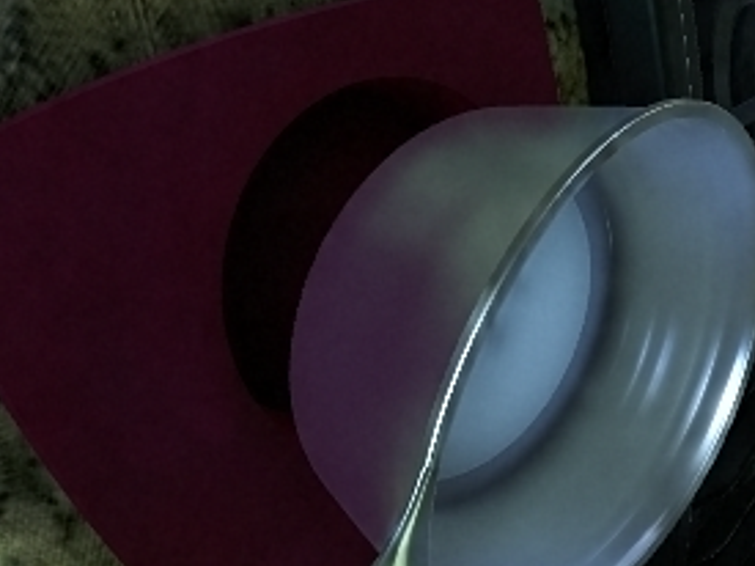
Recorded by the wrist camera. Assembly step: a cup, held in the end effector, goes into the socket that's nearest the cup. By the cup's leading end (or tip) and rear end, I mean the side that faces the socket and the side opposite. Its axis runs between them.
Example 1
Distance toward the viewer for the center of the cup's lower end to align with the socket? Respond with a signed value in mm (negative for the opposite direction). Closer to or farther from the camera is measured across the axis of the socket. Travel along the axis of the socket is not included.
-1

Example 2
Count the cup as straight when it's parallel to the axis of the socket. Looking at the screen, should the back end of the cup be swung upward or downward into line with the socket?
upward

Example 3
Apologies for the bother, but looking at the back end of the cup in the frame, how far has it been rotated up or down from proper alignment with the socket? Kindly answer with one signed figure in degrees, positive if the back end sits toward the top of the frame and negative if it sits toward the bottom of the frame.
-5°

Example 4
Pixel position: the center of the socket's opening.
(406, 274)

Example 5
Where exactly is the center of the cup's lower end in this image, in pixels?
(480, 327)

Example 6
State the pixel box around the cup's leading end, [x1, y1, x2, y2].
[283, 108, 607, 511]

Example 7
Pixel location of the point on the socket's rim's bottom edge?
(351, 456)

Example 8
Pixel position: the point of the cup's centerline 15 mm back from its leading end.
(574, 371)

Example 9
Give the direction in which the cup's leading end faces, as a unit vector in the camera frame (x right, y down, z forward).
[-0.65, -0.28, 0.70]

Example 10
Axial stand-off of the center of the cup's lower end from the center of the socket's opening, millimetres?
18 mm

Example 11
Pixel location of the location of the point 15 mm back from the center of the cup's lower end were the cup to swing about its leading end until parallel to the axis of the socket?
(577, 359)

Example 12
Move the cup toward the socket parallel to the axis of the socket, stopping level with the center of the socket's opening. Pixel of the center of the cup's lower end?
(395, 298)

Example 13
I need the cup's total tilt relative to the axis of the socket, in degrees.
5°
